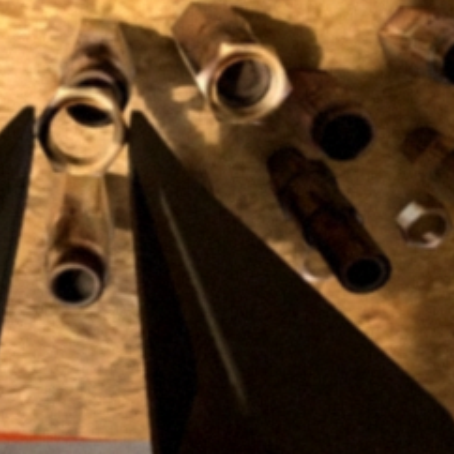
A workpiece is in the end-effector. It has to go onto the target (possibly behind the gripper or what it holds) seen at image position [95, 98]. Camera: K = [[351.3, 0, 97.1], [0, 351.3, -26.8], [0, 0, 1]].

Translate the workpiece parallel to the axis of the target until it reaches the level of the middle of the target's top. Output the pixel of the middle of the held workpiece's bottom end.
(83, 111)

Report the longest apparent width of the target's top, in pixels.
66

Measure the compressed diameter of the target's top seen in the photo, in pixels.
60

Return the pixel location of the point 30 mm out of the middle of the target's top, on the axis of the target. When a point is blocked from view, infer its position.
(93, 165)

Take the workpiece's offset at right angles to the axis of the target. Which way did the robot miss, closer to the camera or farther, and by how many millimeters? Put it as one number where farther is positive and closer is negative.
+5 mm

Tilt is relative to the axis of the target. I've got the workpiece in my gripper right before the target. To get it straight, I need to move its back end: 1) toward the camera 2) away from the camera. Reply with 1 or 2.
2

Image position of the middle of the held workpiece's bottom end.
(82, 127)

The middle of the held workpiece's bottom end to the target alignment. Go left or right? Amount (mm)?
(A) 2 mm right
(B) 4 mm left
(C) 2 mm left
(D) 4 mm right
D

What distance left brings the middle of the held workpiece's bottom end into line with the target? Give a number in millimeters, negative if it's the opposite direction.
-4

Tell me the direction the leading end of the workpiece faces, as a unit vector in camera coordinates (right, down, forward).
[-0.01, -0.09, 1.00]
